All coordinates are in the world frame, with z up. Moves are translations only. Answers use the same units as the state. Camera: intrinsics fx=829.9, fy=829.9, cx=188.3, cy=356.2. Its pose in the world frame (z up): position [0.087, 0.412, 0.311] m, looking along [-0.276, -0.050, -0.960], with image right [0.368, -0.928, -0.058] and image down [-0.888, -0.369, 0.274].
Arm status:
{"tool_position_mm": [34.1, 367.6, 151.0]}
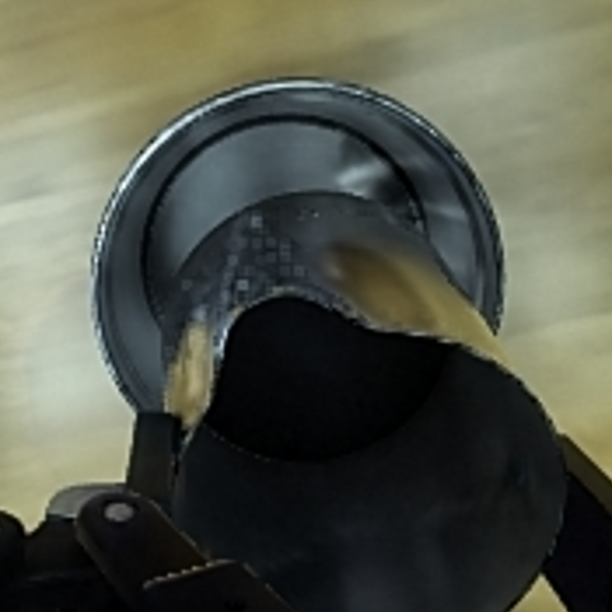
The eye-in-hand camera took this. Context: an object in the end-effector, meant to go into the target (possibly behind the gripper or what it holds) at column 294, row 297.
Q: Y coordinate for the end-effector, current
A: 367.6 mm

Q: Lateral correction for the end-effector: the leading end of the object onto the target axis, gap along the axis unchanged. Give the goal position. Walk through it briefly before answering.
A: Now at [34.1, 367.6, 151.0]
Move by [7.2, 6.9, 0.0]
x: 34.1 + 7.2 = 41.3
y: 367.6 + 6.9 = 374.5
z: 151.0 + 0.0 = 151.0
Final answer: [41.3, 374.5, 151.0]
